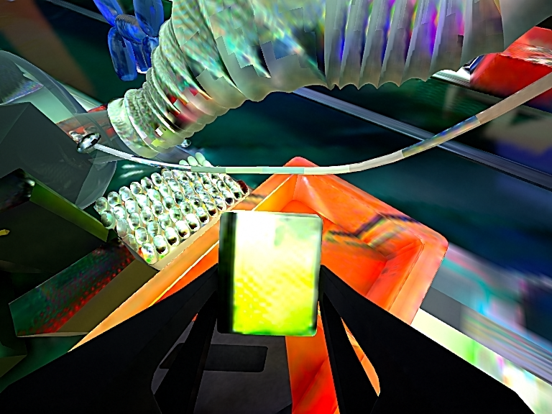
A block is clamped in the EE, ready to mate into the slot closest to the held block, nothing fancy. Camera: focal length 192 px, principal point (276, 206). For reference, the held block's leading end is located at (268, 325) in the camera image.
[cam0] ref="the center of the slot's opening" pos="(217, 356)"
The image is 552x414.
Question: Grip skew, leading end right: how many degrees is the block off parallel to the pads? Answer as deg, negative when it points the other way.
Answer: -2
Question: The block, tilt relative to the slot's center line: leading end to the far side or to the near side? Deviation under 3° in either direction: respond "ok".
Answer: ok
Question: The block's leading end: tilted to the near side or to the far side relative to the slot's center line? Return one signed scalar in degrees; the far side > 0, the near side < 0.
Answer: +1
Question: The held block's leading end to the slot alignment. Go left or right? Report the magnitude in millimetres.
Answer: left, 27.7 mm
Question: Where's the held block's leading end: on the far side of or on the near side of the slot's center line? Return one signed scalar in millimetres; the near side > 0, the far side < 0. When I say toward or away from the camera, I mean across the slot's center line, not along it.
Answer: +3.5
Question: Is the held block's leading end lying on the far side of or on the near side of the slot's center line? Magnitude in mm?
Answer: near side, 3.5 mm
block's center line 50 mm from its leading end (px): (273, 238)
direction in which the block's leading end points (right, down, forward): [-0.06, 1.00, 0.07]
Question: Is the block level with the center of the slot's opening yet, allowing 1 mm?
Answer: no
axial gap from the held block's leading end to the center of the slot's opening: 20.1 mm
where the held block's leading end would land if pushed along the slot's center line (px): (266, 359)
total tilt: 2°
